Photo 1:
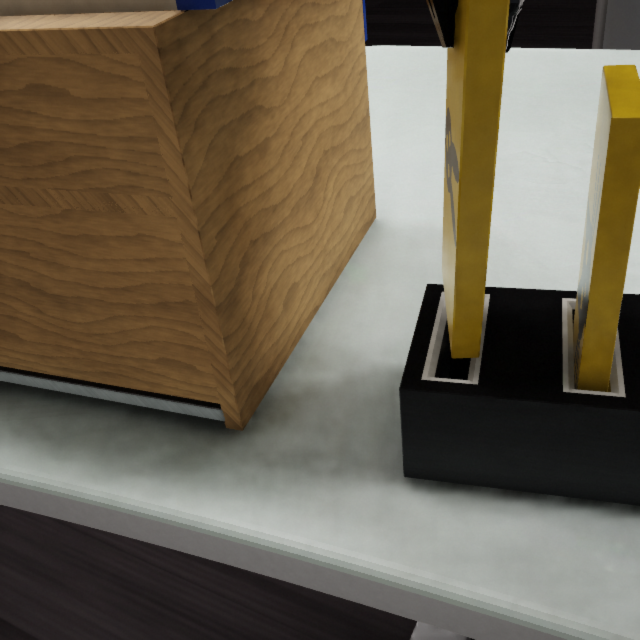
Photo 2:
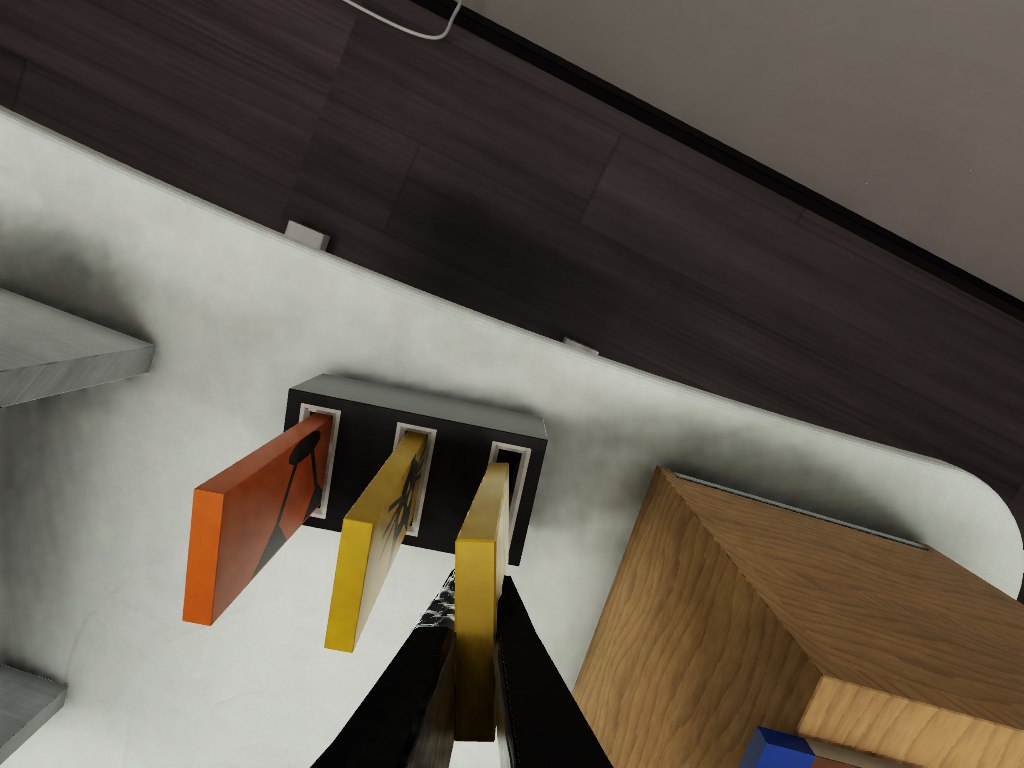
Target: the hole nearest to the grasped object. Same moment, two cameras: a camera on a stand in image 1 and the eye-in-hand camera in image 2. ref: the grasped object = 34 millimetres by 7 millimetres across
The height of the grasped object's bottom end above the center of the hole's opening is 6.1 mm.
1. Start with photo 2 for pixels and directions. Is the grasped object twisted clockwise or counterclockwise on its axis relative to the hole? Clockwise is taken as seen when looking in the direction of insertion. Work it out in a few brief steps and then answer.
Across its leading end, its midline runs from [488, 511] to [508, 511]
Matched to the hole, that would run from [488, 509] to [508, 513]
So it's rolled about 11° counterclockwise
=> counterclockwise
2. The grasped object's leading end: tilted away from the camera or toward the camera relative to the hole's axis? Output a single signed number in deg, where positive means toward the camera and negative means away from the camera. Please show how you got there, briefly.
If it were straight, the grasped object would be seen about 25° from end-on
It's seen about 14° from end-on
Its rear end leans 25 - 14 = 11° toward the camera, so its leading end points away from the camera
=> -11
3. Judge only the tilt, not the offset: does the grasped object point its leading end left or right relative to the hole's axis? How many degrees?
right, 1°
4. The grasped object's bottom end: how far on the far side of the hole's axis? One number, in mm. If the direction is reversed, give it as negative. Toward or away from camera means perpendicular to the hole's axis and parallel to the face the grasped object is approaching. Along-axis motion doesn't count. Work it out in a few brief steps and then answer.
Photo 2: leading end at [498, 511], hole at [500, 498]
Photo 1: leading end at [459, 311], hole at [458, 333]
Let g be the gap along the axis, d the offset away from photo 2's camera, and s the offset to the right in photo 2
s ≈ -0.3 mm
In photo 2 it looks 4.3 mm out along the axis: 0.4 g + 0.92 d = 4.3
In photo 1 it looks 6.1 mm out along the axis: 0.81 g + 0.59 d - 0.02 s = 6.1
Solving: g = 6.0 mm, d = 2.1 mm
=> 2.1
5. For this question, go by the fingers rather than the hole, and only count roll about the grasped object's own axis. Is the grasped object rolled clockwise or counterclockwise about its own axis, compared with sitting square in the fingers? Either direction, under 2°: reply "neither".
neither
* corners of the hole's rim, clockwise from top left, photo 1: [446, 295], [483, 297], [471, 379], [429, 375]
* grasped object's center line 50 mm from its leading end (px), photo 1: [467, 152]
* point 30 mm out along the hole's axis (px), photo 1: [458, 236]
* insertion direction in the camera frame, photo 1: [0.10, 0.82, 0.56]
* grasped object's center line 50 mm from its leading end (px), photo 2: [490, 558]
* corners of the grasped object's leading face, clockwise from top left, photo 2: [489, 462], [509, 462], [508, 560], [488, 560]
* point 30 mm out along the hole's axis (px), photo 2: [497, 539]
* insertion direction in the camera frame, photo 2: [0.01, -0.19, 0.98]
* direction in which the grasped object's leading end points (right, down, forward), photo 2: [0.02, 0.01, 1.00]
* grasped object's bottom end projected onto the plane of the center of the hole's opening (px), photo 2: [499, 503]
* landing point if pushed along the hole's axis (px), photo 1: [459, 329]
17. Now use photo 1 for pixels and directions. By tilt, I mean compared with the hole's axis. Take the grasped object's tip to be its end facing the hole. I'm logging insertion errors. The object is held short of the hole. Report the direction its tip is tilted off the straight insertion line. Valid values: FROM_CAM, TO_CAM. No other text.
FROM_CAM
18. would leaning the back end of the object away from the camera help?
yes
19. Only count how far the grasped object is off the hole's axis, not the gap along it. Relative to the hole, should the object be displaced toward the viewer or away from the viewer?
Toward the viewer
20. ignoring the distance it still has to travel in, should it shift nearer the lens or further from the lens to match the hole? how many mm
nearer the lens, 2.0 mm
